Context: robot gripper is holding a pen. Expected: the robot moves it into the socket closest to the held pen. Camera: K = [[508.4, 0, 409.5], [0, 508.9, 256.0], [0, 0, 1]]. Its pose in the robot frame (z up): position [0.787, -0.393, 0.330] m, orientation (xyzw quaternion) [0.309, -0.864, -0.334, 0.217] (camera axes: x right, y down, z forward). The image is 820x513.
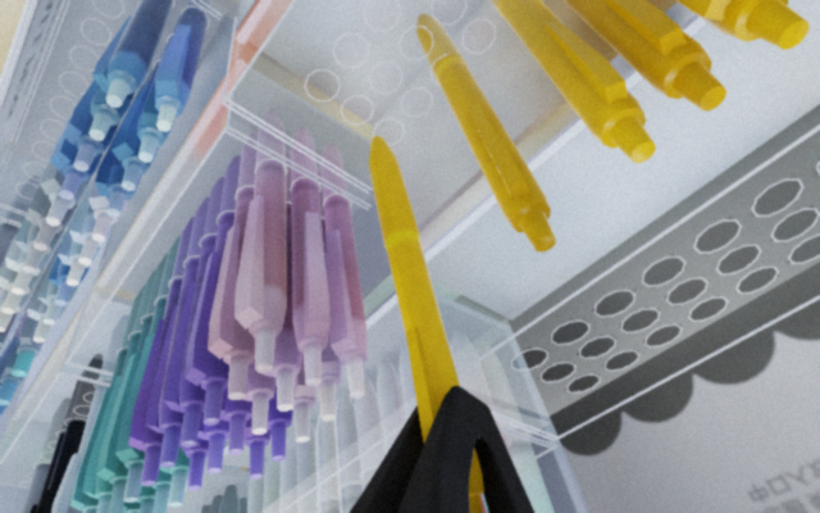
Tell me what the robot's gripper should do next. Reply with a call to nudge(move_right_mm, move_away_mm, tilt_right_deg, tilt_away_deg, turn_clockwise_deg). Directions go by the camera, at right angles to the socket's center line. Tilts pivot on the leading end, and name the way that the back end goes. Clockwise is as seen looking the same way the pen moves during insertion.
nudge(5.1, 1.7, -1, -10, 0)
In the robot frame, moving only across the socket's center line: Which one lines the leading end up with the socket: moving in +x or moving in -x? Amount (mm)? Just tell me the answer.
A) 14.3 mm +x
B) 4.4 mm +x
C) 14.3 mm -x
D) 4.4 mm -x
D
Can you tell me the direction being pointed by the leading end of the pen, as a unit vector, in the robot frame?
[0.15, -0.10, -0.98]
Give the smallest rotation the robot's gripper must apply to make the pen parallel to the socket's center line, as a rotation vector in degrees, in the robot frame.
[6, 9, 0]
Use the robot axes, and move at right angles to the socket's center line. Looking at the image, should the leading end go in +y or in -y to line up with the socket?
-y
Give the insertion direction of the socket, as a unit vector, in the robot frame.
[0.00, 0.00, -1.00]
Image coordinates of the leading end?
[376, 137]
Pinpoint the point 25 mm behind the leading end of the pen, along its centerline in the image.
[388, 184]
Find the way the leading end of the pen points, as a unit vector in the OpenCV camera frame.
[-0.21, -0.82, 0.54]
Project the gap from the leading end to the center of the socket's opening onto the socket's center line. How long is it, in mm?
4.2 mm
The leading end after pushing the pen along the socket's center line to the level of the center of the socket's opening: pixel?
[375, 131]
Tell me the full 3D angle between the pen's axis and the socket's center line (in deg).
10.3
